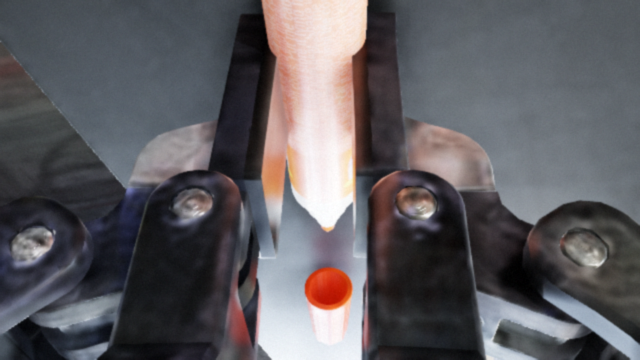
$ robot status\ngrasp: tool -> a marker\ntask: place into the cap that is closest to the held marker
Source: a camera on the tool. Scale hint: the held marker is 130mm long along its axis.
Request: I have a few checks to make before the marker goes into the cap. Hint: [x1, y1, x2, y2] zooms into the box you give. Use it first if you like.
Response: [220, 150, 420, 350]
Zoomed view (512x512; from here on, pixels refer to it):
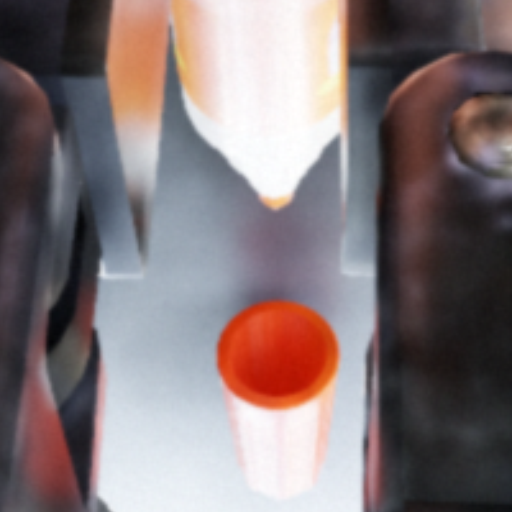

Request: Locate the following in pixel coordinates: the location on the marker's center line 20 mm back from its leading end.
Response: (271, 114)

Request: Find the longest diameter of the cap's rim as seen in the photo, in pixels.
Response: 98

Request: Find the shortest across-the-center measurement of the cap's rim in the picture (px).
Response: 85

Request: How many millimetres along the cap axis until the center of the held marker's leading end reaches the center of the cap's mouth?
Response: 23.1 mm

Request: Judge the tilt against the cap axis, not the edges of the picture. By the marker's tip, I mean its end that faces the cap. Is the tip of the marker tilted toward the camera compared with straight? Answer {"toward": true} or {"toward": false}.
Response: {"toward": false}

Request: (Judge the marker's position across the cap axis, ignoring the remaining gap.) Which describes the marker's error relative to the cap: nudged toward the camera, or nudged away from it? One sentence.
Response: It's nudged away from the camera.

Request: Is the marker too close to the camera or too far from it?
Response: Too far

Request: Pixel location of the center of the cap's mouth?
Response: (277, 352)

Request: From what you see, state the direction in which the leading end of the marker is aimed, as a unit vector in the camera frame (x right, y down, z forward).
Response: [0.04, 0.50, 0.87]

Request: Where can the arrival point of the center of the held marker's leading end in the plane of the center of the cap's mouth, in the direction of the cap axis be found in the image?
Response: (279, 317)

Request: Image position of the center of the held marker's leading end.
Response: (276, 203)

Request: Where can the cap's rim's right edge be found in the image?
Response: (326, 351)
